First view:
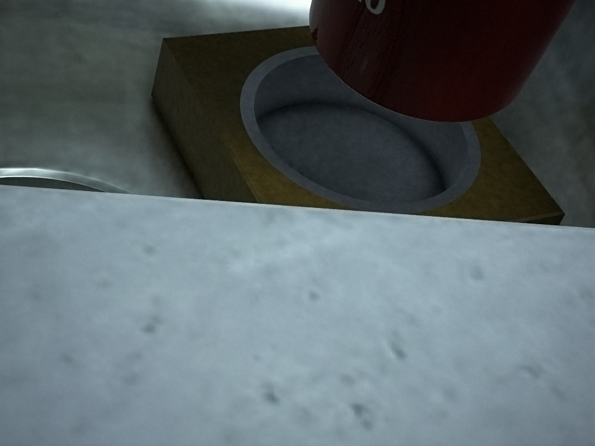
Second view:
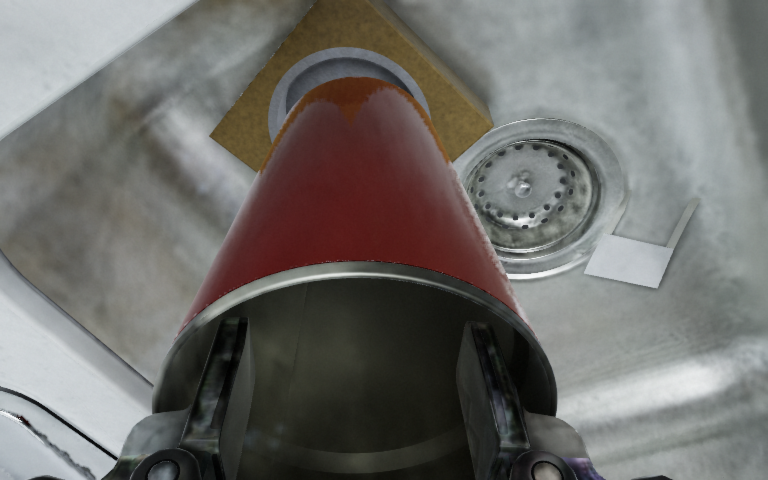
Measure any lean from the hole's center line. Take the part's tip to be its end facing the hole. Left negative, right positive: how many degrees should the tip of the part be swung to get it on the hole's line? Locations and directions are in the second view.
4.5°
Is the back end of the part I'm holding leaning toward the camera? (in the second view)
Yes.
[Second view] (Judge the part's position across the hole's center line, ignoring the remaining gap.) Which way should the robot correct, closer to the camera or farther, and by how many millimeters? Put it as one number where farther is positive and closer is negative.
+10 mm
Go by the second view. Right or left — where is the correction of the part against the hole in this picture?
Left
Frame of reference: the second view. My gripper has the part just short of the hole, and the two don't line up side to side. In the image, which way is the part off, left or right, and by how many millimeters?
Right, 6 mm
